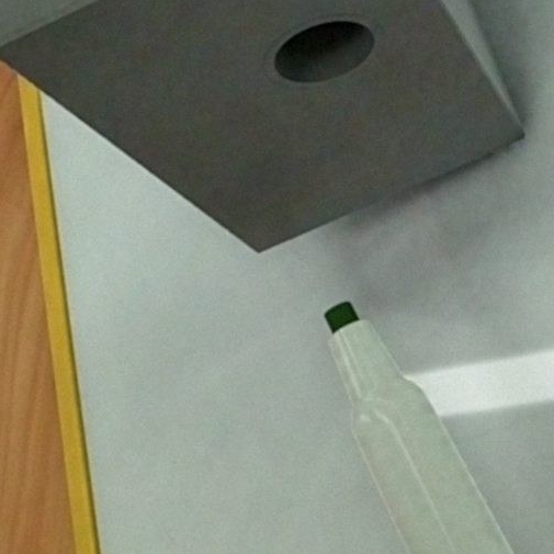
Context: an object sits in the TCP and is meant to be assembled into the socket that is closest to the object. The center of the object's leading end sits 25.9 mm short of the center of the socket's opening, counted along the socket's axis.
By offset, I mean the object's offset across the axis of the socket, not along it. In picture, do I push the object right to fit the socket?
Yes
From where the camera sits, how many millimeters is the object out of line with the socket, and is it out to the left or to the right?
6.2 mm, to the left
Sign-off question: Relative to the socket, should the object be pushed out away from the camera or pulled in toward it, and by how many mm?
In toward the camera, 3.8 mm
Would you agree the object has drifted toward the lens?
No
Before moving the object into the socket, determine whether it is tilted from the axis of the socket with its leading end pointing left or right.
Left
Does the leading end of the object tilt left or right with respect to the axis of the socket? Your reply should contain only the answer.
Left
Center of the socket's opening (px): (324, 52)
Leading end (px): (337, 309)
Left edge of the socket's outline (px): (274, 67)
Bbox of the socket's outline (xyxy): [274, 21, 374, 82]
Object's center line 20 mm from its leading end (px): (434, 501)
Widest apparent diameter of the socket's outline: 104 px
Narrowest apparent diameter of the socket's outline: 56 px
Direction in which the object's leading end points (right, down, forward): [-0.45, -0.79, 0.41]
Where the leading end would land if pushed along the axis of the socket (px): (273, 88)
